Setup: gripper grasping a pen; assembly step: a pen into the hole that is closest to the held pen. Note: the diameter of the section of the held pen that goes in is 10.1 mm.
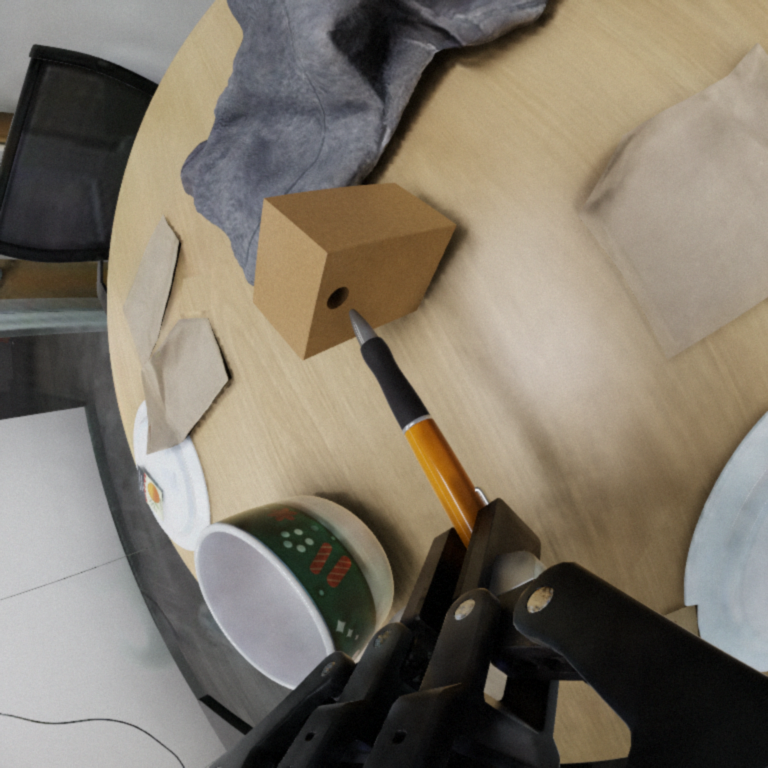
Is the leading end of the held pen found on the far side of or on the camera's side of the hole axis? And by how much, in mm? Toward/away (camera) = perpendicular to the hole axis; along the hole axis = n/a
far side, 0.2 mm
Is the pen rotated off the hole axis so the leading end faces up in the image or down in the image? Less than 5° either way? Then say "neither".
up
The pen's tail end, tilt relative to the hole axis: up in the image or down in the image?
down
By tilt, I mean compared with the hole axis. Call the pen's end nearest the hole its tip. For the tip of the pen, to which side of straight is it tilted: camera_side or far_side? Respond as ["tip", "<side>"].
["tip", "far_side"]
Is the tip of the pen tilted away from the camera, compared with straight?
Yes
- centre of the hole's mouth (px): (338, 298)
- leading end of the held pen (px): (351, 310)
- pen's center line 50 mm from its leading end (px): (414, 418)
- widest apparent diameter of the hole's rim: 28 px
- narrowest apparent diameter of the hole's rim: 14 px
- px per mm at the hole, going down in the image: 2.5
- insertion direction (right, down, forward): [-0.66, -0.69, 0.31]
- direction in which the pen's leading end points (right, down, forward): [-0.45, -0.80, 0.40]
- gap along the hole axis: 8.4 mm
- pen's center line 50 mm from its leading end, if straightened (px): (442, 401)
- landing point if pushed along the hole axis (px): (338, 298)
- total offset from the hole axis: 0.3 mm
